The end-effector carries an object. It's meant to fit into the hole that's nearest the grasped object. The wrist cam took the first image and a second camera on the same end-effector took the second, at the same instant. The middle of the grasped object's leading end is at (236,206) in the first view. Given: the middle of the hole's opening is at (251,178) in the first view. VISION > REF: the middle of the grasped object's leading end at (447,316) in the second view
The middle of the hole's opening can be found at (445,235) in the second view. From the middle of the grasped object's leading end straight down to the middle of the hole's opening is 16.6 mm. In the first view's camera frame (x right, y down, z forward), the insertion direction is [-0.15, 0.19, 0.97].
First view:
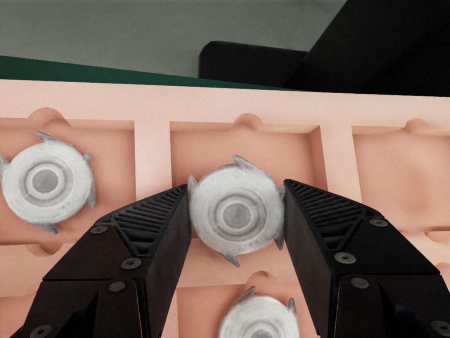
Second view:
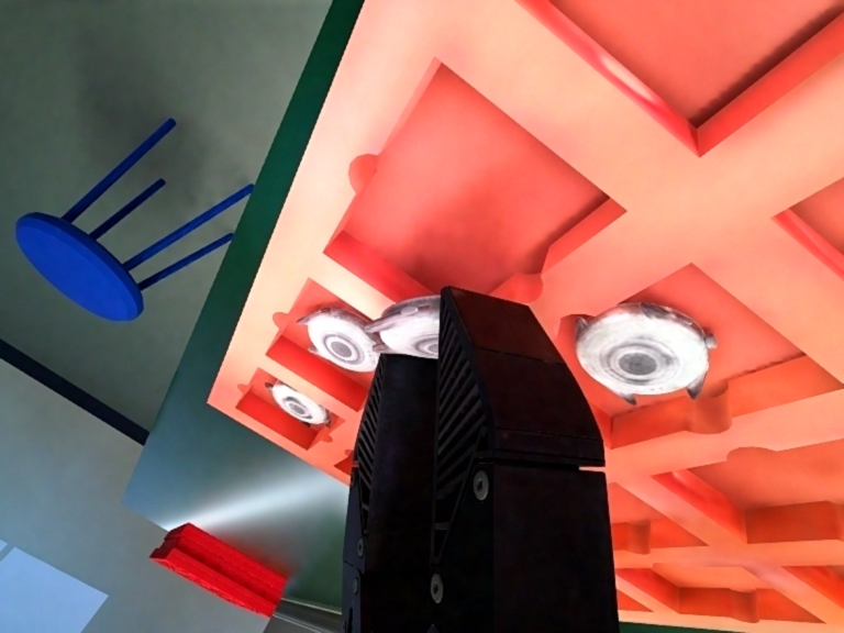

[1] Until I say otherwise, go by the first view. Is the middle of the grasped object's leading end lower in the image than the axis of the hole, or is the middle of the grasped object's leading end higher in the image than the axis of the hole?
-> Lower
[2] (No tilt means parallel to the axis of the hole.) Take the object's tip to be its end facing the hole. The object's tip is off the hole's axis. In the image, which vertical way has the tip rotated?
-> Up
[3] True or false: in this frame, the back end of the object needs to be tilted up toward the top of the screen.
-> True
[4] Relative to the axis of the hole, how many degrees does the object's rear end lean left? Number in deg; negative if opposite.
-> 9
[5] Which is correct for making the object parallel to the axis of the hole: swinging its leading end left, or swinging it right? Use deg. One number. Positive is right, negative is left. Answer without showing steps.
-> -9
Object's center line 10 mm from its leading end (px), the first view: (236,215)
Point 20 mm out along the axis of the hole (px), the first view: (261,171)
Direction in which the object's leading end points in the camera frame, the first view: [0.02, -0.29, 0.96]
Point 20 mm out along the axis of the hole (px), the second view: (422,275)
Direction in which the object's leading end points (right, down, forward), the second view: [0.03, -0.94, 0.35]
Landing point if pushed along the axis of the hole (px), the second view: (463,283)
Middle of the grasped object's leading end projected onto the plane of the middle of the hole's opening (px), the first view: (230,208)
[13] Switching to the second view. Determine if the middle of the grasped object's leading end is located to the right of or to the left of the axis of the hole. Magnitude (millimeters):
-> 12 mm right
